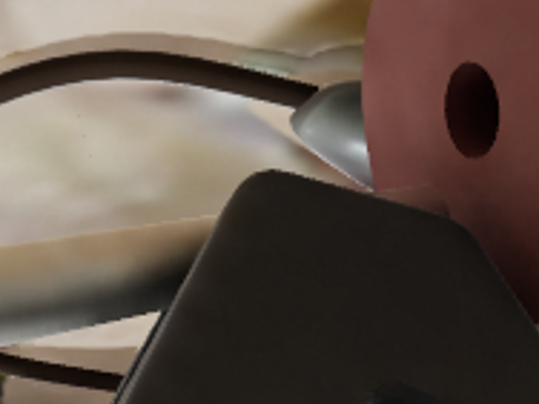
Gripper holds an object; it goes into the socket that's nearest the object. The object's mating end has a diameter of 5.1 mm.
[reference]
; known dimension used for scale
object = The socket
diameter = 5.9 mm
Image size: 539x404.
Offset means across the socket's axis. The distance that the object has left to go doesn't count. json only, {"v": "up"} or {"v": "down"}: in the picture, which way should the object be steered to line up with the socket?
{"v": "up"}
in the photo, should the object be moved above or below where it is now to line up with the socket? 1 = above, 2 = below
1
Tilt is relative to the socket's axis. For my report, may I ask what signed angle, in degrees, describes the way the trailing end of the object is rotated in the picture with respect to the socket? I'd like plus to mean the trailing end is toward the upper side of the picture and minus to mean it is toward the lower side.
-2°
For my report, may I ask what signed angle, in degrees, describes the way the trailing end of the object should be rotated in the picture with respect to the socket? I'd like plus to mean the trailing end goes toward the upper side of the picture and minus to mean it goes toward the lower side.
+2°
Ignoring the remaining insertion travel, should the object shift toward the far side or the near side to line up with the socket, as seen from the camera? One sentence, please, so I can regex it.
It should shift toward the near side.
